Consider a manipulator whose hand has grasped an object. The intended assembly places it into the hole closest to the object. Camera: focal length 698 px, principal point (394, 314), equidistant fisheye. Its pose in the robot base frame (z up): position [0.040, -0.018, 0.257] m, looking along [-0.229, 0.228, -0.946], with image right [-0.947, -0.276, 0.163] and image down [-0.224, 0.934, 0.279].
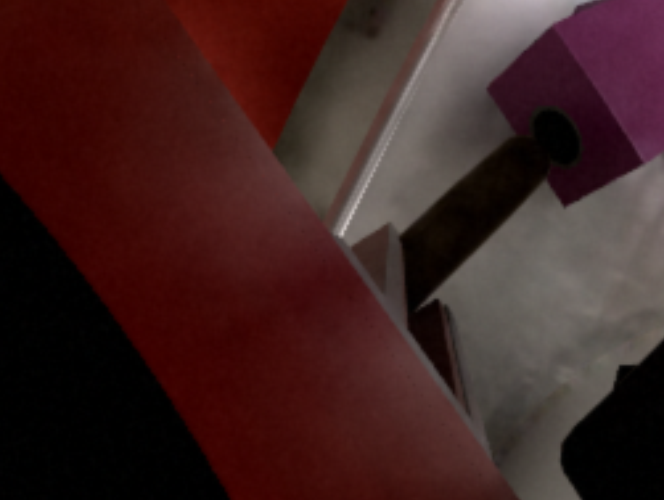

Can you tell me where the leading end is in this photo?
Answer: (530, 154)
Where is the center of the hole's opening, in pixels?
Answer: (555, 137)
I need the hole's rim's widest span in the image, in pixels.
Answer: 59
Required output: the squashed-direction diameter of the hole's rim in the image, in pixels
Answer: 39
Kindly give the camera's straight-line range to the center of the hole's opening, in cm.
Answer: 20.5 cm
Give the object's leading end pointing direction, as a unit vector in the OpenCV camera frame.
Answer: [0.62, -0.62, 0.48]
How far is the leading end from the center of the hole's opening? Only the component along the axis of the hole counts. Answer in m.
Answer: 0.0098 m
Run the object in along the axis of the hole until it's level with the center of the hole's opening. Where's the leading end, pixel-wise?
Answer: (552, 141)
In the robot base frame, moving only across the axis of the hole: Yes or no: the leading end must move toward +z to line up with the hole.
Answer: yes
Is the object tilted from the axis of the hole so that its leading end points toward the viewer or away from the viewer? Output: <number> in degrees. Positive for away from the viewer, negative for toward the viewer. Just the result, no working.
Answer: 7
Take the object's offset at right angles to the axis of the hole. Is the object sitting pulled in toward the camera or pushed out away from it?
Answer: Pushed out away from the camera, 2.3 mm.
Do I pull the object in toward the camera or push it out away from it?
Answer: Pull it in toward the camera, 2.3 mm.
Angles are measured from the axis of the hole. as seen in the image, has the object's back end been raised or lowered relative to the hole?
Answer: it's been lowered.
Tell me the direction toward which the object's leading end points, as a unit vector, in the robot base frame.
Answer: [-0.56, -0.64, -0.53]
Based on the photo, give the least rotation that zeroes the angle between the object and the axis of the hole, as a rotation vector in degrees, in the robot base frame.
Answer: [-4, 8, -6]
